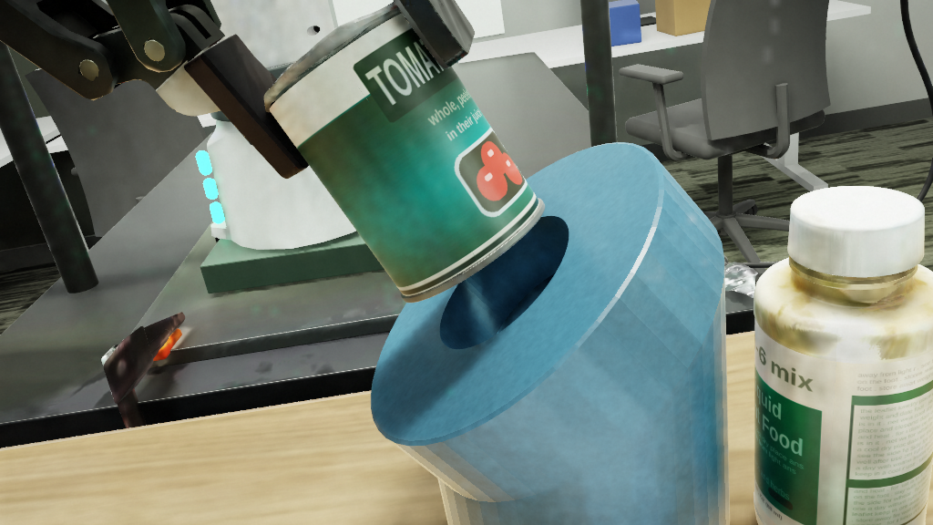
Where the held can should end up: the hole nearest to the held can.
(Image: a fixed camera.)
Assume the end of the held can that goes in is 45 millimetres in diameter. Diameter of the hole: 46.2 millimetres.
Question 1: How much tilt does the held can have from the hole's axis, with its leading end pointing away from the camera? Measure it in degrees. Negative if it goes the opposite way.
-9

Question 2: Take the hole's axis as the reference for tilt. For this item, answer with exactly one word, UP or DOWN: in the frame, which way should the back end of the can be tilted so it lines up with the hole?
DOWN

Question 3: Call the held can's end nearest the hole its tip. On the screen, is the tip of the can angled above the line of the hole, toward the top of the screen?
No
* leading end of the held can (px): (473, 251)
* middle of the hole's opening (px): (501, 280)
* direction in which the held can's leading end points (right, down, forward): [0.56, 0.80, 0.21]
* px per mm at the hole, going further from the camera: 1.5
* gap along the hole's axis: 11 mm
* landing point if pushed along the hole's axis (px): (501, 278)
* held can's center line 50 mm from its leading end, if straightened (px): (333, 118)
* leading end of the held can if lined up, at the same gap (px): (473, 253)
